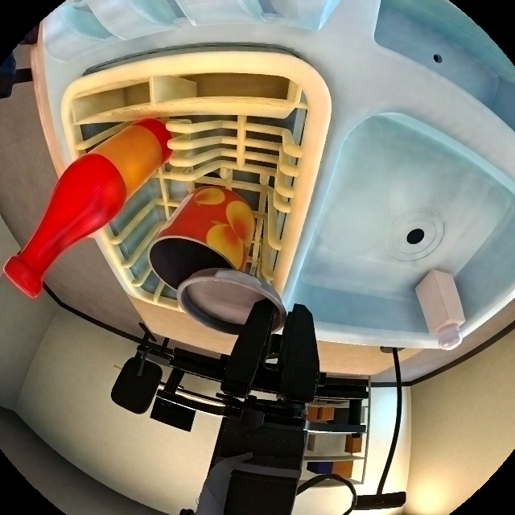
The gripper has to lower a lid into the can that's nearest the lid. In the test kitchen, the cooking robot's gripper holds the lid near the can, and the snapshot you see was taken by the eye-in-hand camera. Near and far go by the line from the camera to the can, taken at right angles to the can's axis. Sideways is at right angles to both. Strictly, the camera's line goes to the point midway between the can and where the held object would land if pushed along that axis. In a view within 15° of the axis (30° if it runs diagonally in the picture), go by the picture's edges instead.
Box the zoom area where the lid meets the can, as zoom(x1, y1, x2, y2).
zoom(60, 100, 380, 420)
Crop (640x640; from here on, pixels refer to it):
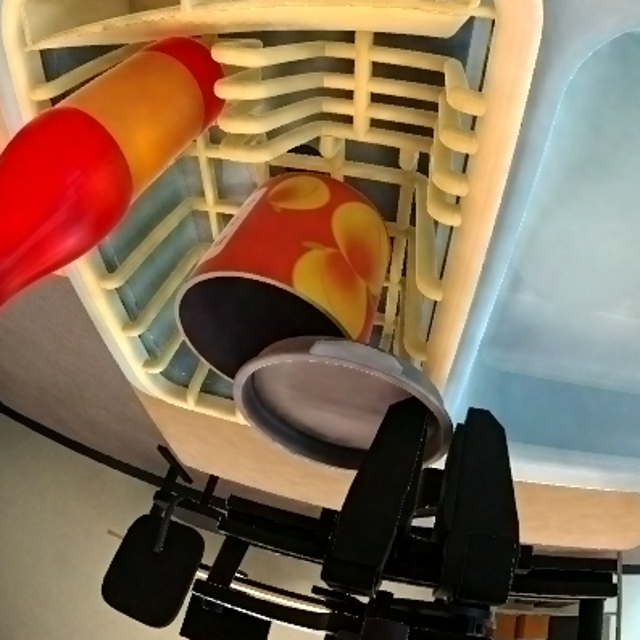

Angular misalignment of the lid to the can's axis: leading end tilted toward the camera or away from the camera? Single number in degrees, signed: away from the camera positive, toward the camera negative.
+2

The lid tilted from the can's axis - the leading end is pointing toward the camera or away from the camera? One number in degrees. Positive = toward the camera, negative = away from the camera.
-2

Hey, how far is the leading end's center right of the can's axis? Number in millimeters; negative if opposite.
+29.4
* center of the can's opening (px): [263, 347]
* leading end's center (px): [345, 401]
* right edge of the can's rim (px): [352, 380]
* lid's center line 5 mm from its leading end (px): [341, 416]
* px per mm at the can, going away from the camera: 1.7
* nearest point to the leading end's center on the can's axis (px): [251, 372]
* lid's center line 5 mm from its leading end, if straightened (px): [341, 416]
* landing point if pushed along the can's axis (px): [353, 375]
